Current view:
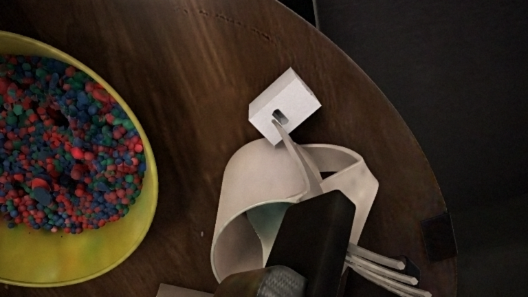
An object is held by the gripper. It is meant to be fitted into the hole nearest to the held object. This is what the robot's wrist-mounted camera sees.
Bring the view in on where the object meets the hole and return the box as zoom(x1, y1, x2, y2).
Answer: zoom(220, 80, 320, 180)
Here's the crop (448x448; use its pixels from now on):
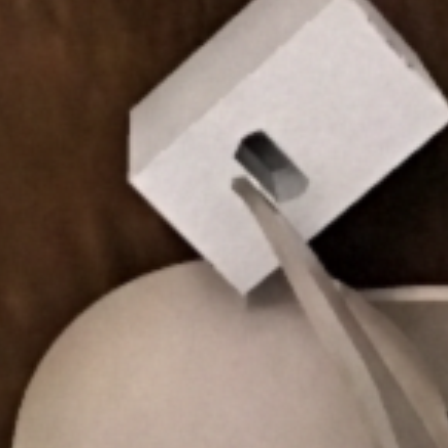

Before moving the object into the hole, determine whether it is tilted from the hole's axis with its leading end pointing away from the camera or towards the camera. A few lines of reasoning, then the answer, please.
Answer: Leading end at (256, 200)
50 mm back along its center line: (328, 322)
If it were straight, that would be at (286, 343)
The difference has a component of 11.2 px towards the camera
At about 8.12 px/mm, that's 11.2 / 8.12 = 1.4 mm
Its tail end leans asin(1.4 / 50) = 2° that way, so its leading end points away from the camera
Answer: away

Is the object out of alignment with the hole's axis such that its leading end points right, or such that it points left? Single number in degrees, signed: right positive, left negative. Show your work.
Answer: Leading end at (256, 200)
50 mm back along its center line: (328, 322)
If it were straight, that would be at (286, 343)
The difference has a component of 45.6 px right
At about 8.97 px/mm, that's 45.6 / 8.97 = 5.1 mm
Its tail end leans asin(5.1 / 50) = 6° that way, so its leading end points left
Answer: -6
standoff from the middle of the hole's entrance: 16.7 mm
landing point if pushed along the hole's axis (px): (249, 164)
